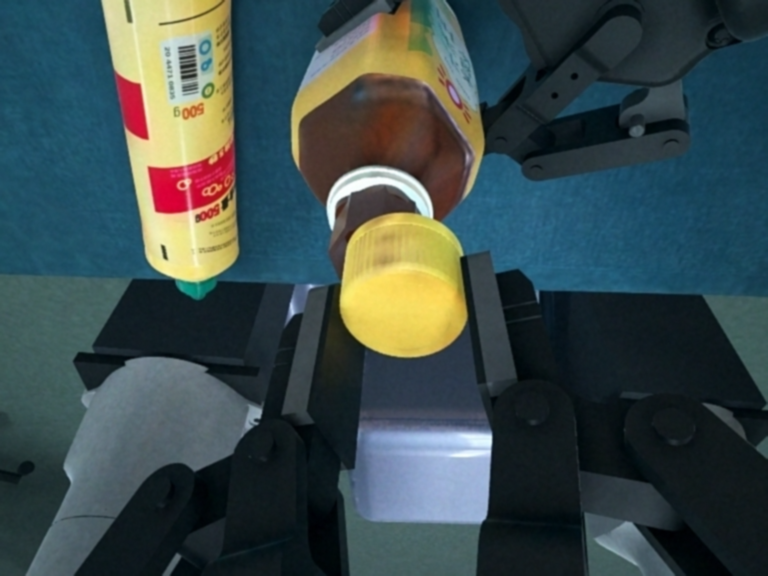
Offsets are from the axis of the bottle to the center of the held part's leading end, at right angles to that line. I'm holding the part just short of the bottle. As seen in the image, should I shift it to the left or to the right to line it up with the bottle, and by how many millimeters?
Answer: To the left, 7.0 mm
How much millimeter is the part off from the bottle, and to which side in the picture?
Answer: 7.0 mm to the right
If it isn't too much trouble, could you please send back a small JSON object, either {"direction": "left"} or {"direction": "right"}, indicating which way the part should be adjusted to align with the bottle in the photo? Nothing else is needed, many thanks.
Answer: {"direction": "left"}
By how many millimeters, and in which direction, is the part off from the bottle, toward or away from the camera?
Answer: 2.1 mm toward the camera
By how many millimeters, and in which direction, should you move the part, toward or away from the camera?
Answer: 2.1 mm away from the camera
